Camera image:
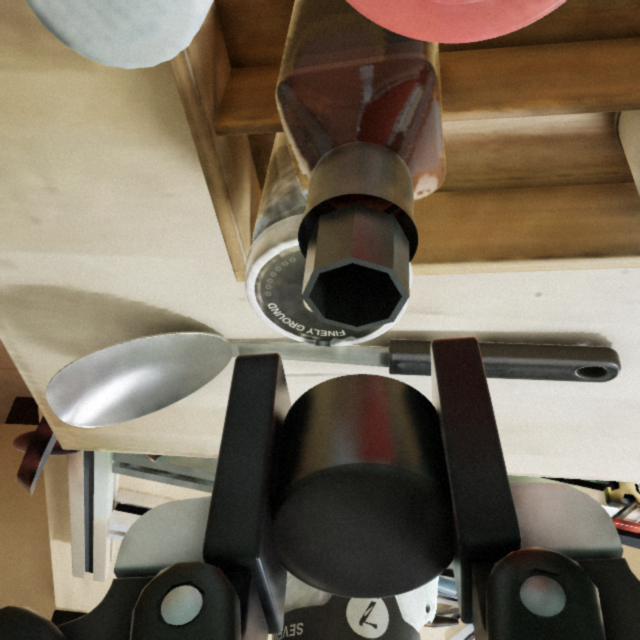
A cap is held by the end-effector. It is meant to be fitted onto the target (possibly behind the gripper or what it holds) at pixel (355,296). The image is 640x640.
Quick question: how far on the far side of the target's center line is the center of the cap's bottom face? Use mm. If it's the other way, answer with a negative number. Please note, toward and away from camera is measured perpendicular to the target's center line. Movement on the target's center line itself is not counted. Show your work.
Leading end at (362, 439), target at (355, 296)
Gap along the axis ≈ 36.6 mm
Pushed straight on, it lands at (369, 276)
Its miss has a component of 20.6 px closer to the camera
Scale that way ≈ 3.51 px/mm
Offset = 20.6 / 3.51 = 5.9 mm
Answer: -5.9
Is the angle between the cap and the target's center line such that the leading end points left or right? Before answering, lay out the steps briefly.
Leading end at (362, 439)
20 mm back along its center line: (363, 538)
If it were straight, that would be at (357, 560)
The difference has a component of 4.7 px right
At about 7.2 px/mm, that's 4.7 / 7.2 = 0.7 mm
Its tail end leans asin(0.7 / 20) = 2° that way, so its leading end points left
Answer: left
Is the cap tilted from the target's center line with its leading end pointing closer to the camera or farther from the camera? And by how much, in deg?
farther, 17°
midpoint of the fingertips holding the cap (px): (360, 387)
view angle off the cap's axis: 42°
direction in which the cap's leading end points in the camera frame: [0.04, -0.53, 0.85]
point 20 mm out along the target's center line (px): (350, 376)
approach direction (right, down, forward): [0.08, -0.75, 0.65]
